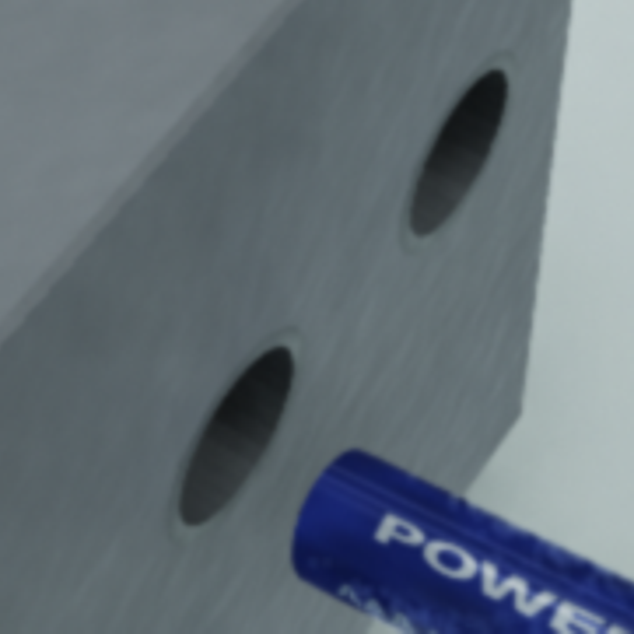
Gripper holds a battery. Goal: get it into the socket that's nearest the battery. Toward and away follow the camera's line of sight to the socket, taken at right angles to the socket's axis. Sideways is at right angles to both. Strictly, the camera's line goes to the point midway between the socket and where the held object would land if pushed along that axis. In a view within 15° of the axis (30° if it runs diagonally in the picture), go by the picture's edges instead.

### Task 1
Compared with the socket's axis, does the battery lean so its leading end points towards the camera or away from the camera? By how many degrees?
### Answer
11° away

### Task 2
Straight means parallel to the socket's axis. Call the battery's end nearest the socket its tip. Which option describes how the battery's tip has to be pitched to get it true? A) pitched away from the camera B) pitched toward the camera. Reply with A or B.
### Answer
B

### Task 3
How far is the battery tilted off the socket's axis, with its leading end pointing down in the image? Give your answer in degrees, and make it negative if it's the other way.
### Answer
4

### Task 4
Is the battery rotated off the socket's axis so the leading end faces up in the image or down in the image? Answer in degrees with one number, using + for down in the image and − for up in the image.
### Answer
4

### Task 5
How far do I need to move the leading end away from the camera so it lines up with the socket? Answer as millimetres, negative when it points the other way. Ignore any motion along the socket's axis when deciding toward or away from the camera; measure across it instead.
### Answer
-3.2

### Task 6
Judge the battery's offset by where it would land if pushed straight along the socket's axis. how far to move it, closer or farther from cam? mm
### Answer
closer, 3.2 mm
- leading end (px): (324, 510)
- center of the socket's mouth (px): (237, 436)
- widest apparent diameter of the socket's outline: 203 px
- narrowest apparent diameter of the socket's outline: 62 px
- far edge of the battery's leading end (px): (351, 525)
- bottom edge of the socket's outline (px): (186, 525)
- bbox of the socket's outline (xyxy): [179, 345, 293, 526]
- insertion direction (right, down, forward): [-0.78, -0.40, 0.49]
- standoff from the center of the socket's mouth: 7.3 mm
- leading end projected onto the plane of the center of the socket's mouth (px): (239, 460)
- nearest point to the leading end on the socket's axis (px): (323, 487)
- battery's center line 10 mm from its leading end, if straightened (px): (445, 583)
